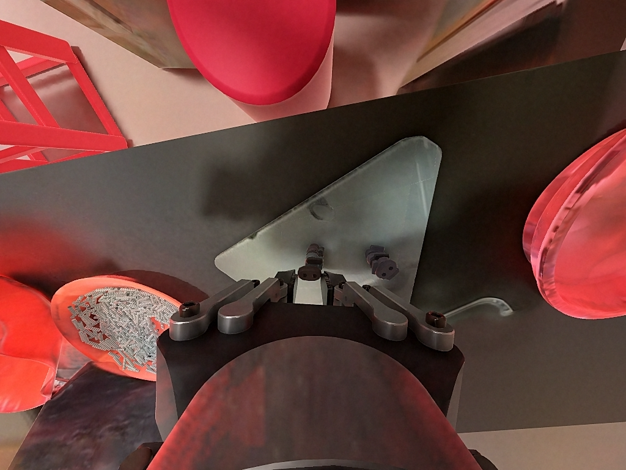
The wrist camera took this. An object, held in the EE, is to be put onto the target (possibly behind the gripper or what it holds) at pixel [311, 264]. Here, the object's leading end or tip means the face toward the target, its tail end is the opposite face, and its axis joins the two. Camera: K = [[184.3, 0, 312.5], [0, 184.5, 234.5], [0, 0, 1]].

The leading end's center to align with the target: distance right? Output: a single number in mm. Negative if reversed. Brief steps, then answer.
Leading end at (309, 270), target at (311, 264)
Gap along the axis ≈ 9.6 mm
Pushed straight on, it lands at (309, 265)
Its miss has a component of 1.9 px left
Scale that way ≈ 1.01 px/mm
Offset = 1.9 / 1.01 = 1.9 mm
Answer: 1.9
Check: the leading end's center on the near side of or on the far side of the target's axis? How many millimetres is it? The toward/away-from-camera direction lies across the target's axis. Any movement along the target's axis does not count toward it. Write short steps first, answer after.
Leading end at (309, 270), target at (311, 264)
Gap along the axis ≈ 9.6 mm
Pushed straight on, it lands at (309, 265)
Its miss has a component of 0.3 px to the far side
Scale that way ≈ 0.86 px/mm
Offset = 0.3 / 0.86 = 0.3 mm
Answer: far side, 0.3 mm
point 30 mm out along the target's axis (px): (311, 284)
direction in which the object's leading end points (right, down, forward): [-0.01, -0.44, 0.90]
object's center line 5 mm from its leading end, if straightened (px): (309, 274)
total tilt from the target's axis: 2°
